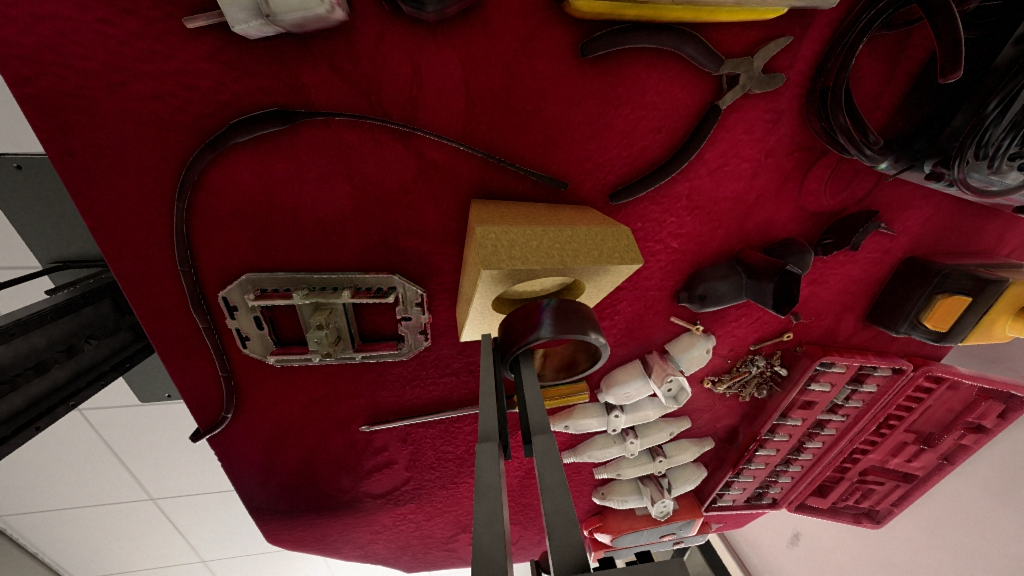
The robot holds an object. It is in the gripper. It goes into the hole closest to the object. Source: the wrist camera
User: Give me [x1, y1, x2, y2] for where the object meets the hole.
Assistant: [450, 240, 620, 410]
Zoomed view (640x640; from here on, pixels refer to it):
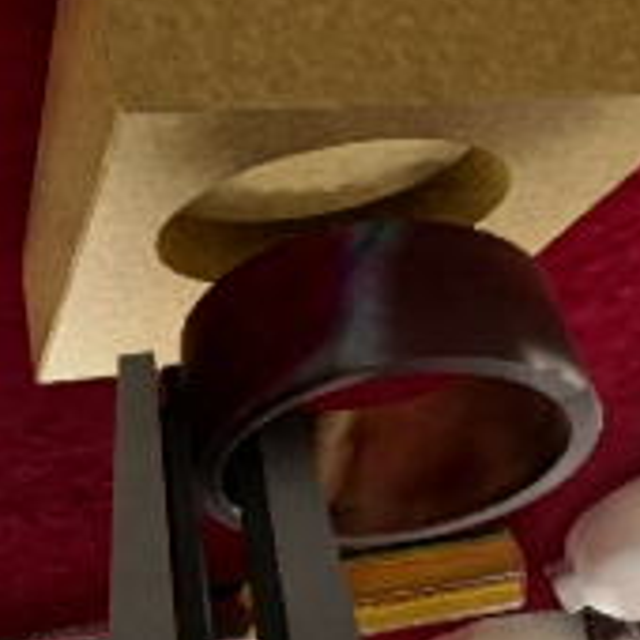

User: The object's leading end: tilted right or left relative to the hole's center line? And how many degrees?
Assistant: 0 degrees

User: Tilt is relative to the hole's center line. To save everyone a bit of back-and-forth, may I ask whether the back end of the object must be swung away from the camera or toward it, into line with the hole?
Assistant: Away

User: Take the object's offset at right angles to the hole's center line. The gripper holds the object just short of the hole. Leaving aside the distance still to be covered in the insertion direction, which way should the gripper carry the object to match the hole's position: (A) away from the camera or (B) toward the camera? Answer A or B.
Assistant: A

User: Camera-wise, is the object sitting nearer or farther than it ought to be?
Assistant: nearer

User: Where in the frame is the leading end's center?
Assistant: (367, 333)

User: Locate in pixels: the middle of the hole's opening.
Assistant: (334, 221)

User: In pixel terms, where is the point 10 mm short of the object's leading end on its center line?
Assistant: (384, 407)

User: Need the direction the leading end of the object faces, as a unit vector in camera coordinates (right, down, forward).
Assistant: [-0.12, -0.74, 0.66]

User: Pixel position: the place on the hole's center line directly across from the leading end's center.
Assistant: (364, 345)

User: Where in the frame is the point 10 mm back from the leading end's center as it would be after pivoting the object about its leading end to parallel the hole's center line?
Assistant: (387, 416)

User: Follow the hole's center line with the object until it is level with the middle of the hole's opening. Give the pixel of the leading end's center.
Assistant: (336, 206)

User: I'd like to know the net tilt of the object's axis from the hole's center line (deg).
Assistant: 17
